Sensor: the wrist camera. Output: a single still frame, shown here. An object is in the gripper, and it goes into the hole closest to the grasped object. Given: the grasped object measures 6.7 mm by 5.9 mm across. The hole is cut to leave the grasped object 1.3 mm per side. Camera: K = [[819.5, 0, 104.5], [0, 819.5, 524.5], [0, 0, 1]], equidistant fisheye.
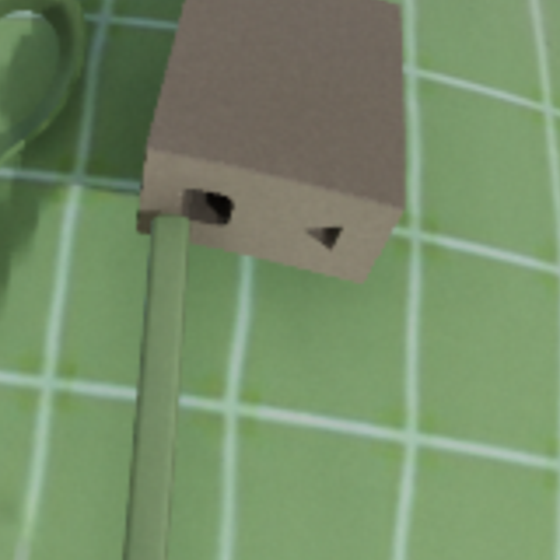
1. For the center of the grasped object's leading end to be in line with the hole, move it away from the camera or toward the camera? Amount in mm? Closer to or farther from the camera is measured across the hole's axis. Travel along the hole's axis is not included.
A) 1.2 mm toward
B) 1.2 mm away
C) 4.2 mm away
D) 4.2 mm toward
D
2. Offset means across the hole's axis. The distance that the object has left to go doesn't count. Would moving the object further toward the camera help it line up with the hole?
Yes
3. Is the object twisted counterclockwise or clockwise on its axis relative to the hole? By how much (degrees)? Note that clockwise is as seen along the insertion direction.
Can't tell exactly from this view: probably between 5° clockwise and 28° counterclockwise. A closer look or another angle would help.
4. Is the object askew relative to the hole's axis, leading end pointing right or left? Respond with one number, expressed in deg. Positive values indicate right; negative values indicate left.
-6
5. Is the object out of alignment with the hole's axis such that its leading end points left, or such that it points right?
left
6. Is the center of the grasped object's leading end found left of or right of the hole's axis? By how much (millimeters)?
left, 5.1 mm
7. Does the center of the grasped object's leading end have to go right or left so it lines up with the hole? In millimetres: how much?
right, 5.1 mm
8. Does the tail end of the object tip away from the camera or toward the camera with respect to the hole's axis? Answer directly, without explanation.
toward
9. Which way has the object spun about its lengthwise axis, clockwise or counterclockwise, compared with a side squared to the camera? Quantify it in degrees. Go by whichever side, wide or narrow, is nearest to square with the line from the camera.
Can't tell exactly from this view: probably between 17° clockwise and 16° counterclockwise. A closer look or another angle would help.
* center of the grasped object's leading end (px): (171, 223)
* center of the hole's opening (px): (205, 207)
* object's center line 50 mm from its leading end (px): (151, 483)
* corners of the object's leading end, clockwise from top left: (151, 211), (190, 212), (190, 235), (152, 234)
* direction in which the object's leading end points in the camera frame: [0.10, -0.93, 0.36]
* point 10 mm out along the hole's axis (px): (196, 252)
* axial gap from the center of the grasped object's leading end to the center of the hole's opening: 1.7 mm
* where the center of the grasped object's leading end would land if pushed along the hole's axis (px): (173, 216)
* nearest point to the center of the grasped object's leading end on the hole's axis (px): (203, 214)
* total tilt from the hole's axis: 7°
